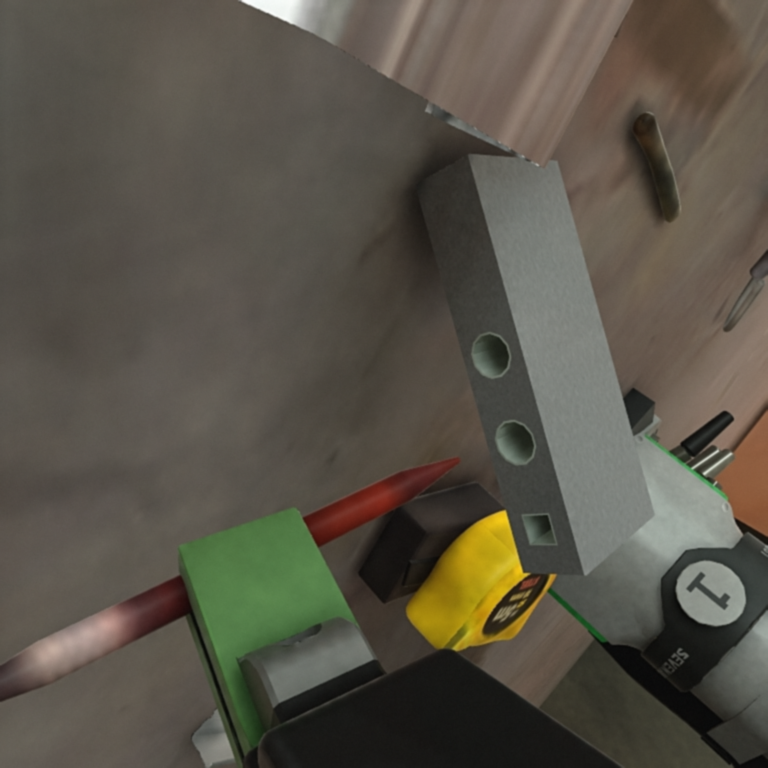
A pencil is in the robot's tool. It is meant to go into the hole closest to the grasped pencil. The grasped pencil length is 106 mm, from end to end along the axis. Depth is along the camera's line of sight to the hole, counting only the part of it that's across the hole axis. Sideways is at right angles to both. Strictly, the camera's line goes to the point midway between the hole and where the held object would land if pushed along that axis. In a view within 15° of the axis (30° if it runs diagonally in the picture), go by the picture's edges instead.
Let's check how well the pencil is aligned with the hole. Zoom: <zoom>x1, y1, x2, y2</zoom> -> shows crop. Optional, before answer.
<zoom>320, 340, 570, 590</zoom>
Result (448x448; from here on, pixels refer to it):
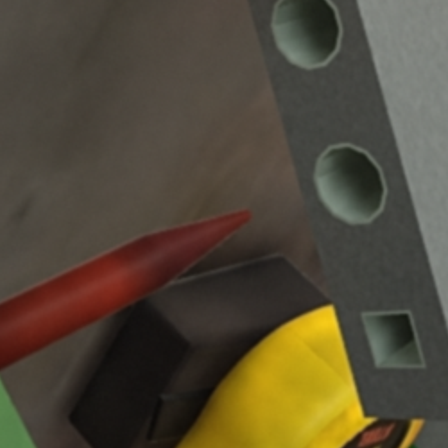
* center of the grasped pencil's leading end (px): [250, 213]
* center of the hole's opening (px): [349, 184]
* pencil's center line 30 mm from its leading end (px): [73, 300]
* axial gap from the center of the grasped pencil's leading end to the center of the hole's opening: 19.6 mm
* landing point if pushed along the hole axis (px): [330, 175]
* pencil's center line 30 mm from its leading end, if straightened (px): [96, 285]

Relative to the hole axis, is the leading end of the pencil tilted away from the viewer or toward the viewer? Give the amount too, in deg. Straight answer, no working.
toward, 11°

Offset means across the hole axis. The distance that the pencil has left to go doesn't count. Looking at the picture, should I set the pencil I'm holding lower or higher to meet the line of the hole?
lower

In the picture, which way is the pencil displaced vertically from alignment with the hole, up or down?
Up

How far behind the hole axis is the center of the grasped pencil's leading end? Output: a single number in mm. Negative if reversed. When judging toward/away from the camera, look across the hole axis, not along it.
2.4

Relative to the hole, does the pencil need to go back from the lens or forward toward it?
Forward toward the lens, 2.4 mm.

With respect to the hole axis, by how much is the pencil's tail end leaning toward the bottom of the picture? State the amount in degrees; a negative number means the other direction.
1
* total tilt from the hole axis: 11°
